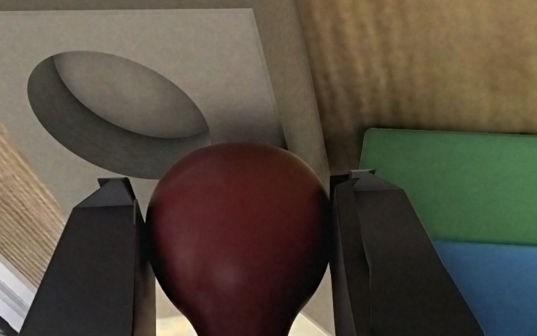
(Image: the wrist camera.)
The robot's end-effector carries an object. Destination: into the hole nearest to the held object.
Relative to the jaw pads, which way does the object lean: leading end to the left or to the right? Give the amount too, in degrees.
0°
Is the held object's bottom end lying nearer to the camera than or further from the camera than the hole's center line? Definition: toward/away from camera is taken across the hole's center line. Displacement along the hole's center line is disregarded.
nearer
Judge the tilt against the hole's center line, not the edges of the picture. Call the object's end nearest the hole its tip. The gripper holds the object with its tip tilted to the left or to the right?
The tip is tilted to the left.
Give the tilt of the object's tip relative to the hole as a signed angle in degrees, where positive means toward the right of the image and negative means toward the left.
-16°
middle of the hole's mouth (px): (118, 121)
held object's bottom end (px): (238, 186)
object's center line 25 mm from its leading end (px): (243, 317)
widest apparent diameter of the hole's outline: 195 px
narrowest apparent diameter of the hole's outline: 111 px
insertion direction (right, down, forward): [0.22, -0.74, 0.64]
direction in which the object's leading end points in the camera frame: [-0.05, -0.78, 0.62]
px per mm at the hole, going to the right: 5.0
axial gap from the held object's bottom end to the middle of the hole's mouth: 11 mm
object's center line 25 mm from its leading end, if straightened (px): (200, 311)
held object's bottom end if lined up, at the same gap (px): (98, 165)
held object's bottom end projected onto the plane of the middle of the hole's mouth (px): (252, 139)
